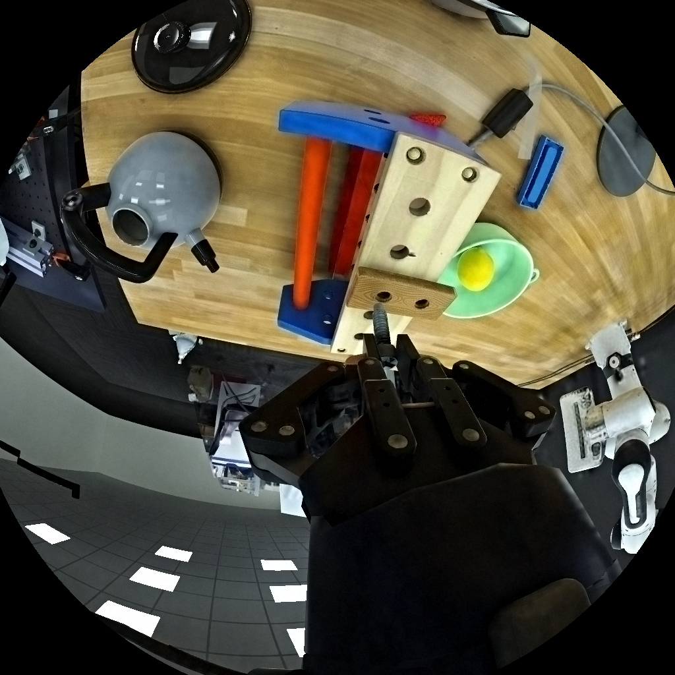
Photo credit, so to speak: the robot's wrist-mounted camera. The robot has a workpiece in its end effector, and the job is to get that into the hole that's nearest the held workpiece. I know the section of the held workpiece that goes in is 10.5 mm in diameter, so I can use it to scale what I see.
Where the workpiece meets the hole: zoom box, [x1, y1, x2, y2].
[320, 250, 420, 350]
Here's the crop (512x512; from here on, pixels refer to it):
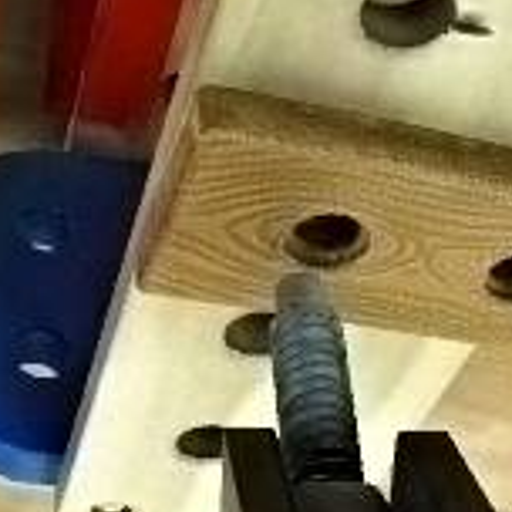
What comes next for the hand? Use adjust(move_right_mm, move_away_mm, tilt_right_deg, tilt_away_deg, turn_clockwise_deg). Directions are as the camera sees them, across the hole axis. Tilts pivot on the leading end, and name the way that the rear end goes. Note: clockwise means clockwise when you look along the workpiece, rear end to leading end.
adjust(5.1, 2.1, -1, 6, 0)
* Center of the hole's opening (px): (327, 242)
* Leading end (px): (300, 289)
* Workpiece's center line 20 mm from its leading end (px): (313, 389)
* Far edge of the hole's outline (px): (329, 268)
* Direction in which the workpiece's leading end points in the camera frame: [0.01, -0.80, 0.60]
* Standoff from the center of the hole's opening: 10.3 mm
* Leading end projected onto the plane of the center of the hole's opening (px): (294, 238)
